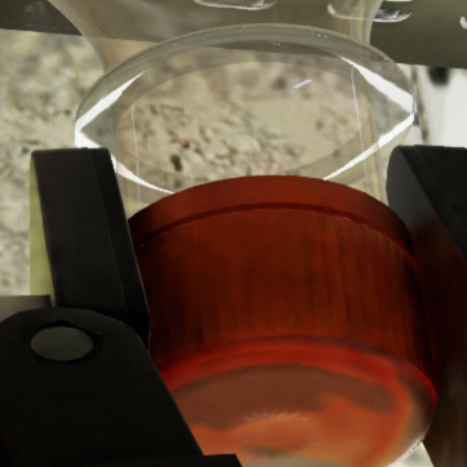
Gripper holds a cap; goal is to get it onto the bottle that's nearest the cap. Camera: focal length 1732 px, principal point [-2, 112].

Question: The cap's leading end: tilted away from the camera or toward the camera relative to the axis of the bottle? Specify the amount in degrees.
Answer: 7 degrees away
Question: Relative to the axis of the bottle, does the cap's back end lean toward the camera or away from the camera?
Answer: Toward
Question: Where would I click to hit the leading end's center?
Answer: [253, 271]
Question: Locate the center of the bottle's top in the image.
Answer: [243, 134]
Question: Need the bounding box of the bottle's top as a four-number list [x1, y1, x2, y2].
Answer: [74, 38, 414, 217]
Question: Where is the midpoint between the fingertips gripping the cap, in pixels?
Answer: [237, 236]
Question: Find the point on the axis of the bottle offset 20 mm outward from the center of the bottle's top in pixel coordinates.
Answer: [264, 321]
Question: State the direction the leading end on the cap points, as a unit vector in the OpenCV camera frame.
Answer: [0.00, -0.77, 0.63]
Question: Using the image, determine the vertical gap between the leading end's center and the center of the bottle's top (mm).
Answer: 15
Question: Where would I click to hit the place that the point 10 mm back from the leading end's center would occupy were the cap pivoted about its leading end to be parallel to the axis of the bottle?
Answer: [264, 370]
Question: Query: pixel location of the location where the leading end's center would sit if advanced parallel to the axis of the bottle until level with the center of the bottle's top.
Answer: [238, 135]
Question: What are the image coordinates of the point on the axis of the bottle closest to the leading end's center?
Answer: [259, 270]
